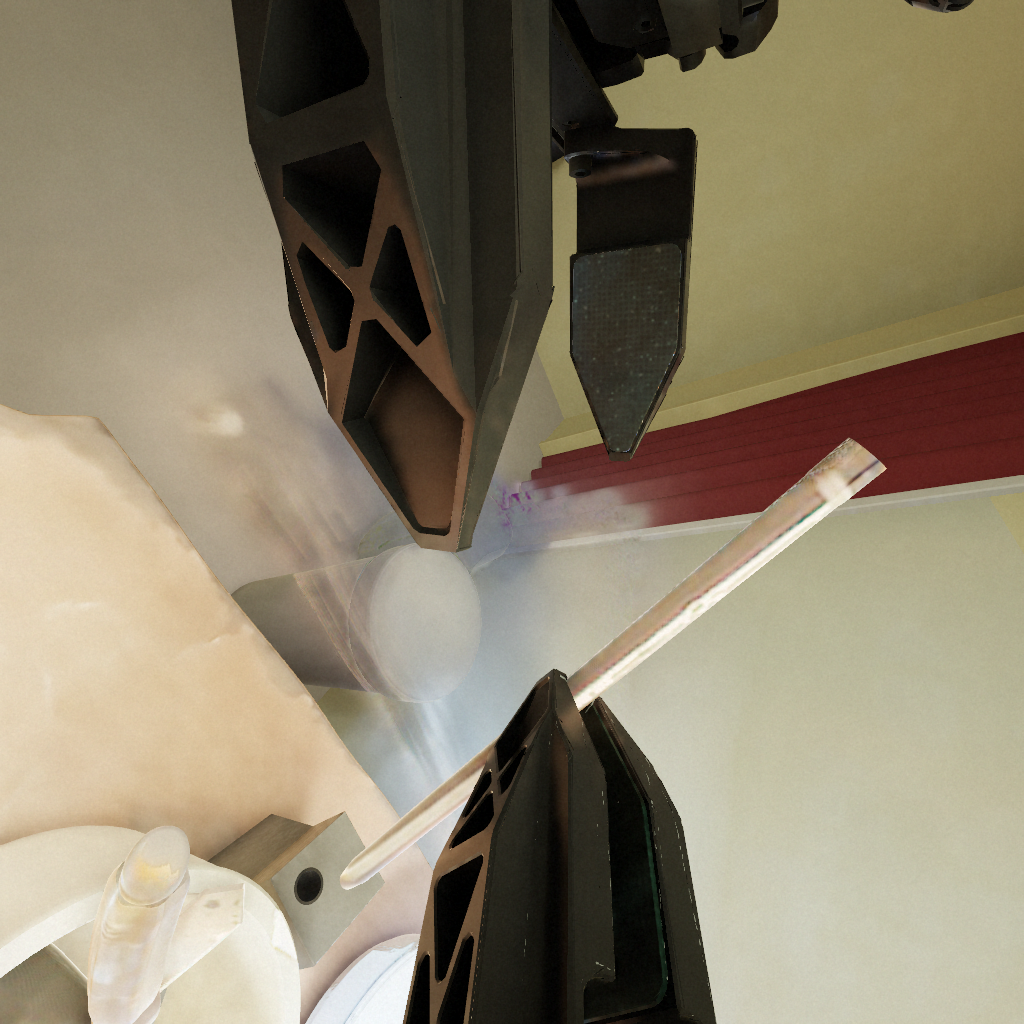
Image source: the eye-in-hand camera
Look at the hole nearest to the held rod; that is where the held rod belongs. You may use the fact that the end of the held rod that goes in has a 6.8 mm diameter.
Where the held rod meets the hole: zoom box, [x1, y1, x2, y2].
[230, 780, 430, 980]
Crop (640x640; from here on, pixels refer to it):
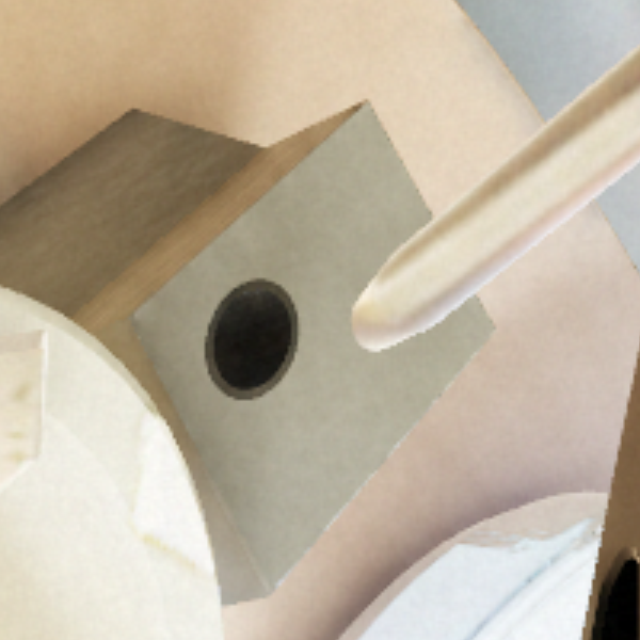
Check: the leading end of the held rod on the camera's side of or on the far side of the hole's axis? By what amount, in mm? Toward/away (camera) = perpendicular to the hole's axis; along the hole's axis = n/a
5 mm to the camera's side
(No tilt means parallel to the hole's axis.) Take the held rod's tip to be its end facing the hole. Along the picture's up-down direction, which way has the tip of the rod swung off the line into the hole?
Downward
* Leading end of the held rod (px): [375, 319]
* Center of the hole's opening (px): [252, 338]
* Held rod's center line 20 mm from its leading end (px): [486, 229]
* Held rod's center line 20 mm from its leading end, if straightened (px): [501, 274]
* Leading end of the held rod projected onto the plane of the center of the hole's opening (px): [206, 380]
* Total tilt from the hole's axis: 11°
